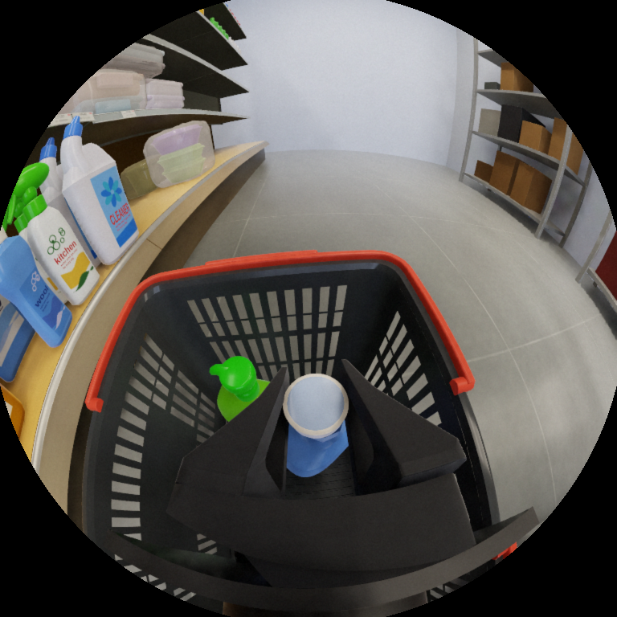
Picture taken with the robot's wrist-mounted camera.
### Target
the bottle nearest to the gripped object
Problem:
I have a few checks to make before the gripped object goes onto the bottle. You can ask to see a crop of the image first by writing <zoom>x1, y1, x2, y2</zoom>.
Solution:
<zoom>260, 350, 370, 460</zoom>
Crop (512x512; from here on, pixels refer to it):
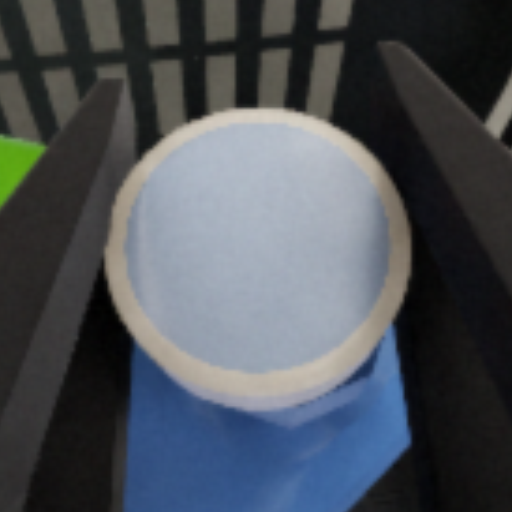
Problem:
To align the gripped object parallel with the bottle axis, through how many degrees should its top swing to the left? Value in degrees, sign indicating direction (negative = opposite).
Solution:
-1
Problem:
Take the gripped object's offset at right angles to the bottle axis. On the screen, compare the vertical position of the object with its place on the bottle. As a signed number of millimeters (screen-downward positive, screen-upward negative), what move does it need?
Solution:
+2.1 mm
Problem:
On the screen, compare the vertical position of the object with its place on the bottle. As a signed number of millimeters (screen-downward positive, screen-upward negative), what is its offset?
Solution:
-2.1 mm
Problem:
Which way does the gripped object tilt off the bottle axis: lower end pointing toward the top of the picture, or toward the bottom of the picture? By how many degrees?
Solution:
Up, 5°
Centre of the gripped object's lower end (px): [260, 285]
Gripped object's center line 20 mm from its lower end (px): [257, 247]
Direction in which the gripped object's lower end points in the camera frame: [0.04, 0.62, 0.79]
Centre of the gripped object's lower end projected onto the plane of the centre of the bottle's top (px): [260, 292]
